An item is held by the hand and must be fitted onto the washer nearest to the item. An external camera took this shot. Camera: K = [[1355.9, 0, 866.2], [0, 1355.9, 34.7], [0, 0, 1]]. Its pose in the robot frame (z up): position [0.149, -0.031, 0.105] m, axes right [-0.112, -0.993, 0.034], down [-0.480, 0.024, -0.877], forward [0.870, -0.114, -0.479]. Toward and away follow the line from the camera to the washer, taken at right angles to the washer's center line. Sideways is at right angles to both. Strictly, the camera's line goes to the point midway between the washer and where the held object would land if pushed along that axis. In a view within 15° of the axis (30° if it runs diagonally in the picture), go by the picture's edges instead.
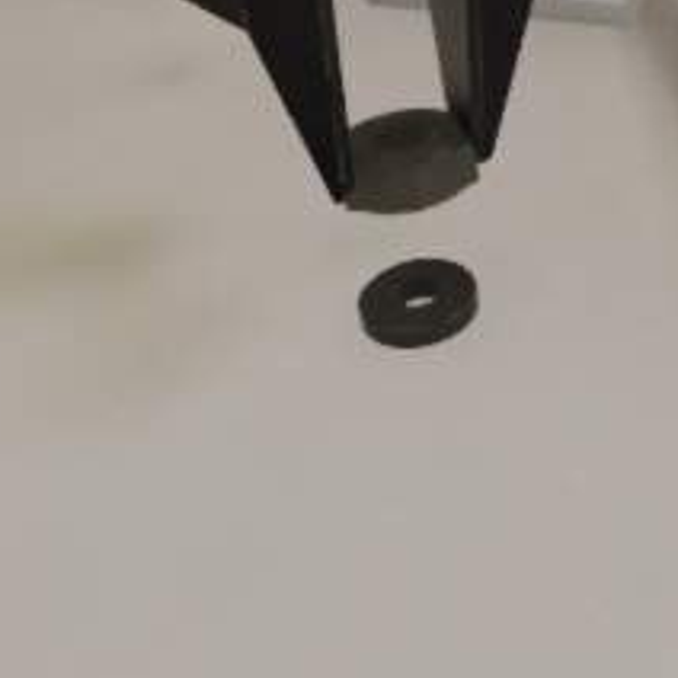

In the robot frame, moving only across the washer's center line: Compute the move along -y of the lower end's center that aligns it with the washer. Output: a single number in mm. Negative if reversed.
0
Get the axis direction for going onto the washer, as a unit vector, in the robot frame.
[0.00, 0.00, -1.00]
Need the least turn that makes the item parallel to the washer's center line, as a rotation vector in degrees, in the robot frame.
[3, -6, 0]
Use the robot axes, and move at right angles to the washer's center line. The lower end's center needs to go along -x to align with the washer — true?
yes
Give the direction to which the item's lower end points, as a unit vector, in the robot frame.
[-0.11, -0.06, -0.99]
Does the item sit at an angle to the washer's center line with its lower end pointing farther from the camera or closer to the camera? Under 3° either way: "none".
closer
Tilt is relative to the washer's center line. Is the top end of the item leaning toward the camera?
No
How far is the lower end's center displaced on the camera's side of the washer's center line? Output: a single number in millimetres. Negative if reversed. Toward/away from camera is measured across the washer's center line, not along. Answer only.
-3
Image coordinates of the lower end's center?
[410, 186]
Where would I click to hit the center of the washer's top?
[417, 291]
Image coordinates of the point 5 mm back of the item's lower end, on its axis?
[402, 146]
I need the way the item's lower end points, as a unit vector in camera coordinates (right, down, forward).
[0.04, 0.92, 0.38]
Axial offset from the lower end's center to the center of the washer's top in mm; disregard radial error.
12 mm
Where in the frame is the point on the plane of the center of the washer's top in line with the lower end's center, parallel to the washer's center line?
[423, 274]
